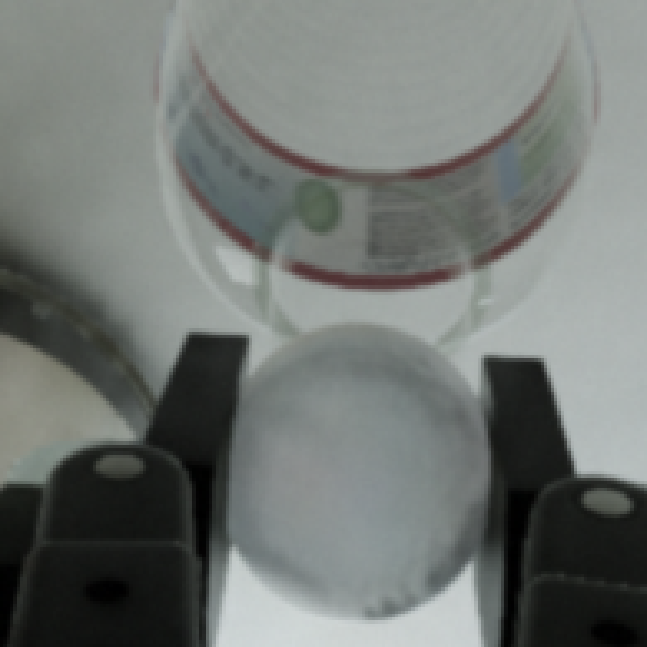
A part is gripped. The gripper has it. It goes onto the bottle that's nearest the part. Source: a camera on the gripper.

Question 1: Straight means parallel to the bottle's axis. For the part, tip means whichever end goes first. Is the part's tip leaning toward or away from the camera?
It's leaning away from the camera.
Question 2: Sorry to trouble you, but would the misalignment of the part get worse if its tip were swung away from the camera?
Yes
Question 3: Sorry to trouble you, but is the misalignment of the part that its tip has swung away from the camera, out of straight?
Yes
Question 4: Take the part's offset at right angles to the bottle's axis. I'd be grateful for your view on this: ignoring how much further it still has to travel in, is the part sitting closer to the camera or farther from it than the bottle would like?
farther
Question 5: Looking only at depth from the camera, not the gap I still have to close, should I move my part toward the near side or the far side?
Toward the near side.
